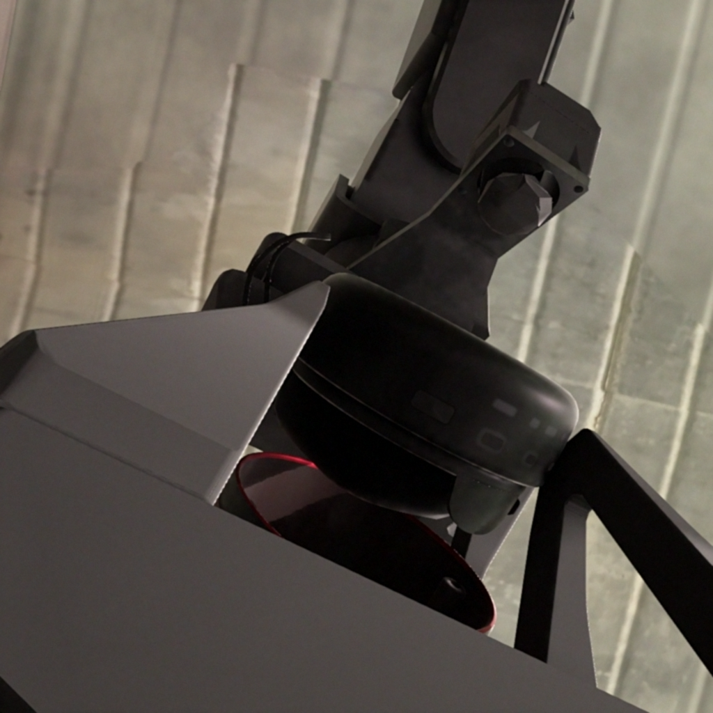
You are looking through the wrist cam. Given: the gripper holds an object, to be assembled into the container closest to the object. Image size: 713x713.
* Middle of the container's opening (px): (366, 529)
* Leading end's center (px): (353, 477)
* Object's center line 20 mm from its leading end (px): (394, 404)
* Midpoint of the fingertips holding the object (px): (444, 379)
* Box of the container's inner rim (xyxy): [240, 454, 491, 630]
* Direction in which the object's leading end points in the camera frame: [-0.48, 0.87, 0.08]
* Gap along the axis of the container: 6 mm
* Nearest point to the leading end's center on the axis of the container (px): (380, 505)
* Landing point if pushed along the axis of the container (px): (340, 499)
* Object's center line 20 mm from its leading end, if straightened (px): (394, 405)
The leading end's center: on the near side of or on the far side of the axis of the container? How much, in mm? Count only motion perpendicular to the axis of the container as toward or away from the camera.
Far side, 9 mm
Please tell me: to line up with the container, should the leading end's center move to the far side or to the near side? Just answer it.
Near side
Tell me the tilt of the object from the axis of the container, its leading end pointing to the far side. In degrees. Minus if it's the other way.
0.2
